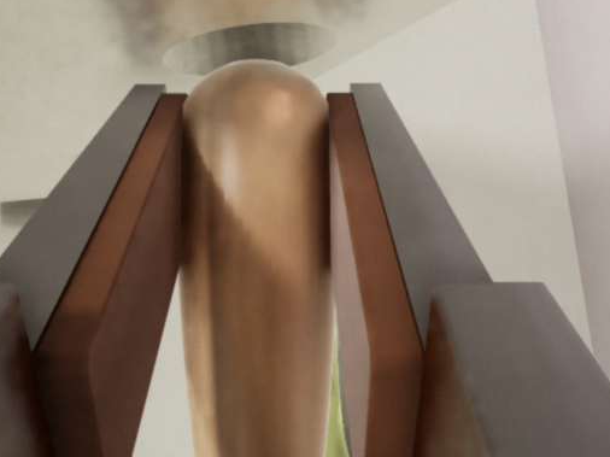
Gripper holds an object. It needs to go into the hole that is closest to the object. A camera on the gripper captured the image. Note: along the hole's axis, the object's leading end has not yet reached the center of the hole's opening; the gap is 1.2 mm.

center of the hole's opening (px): [250, 52]
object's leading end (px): [256, 61]
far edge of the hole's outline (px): [253, 73]
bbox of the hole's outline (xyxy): [163, 22, 336, 76]
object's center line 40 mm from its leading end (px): [256, 402]
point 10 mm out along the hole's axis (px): [261, 134]
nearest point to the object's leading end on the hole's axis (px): [252, 61]
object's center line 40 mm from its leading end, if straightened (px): [301, 400]
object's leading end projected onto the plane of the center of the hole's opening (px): [255, 52]
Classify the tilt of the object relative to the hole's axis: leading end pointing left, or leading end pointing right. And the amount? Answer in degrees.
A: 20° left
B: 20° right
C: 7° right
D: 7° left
C
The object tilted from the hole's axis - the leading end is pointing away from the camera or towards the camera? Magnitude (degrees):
towards, 1°
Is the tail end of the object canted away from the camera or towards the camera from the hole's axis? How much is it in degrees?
away, 1°
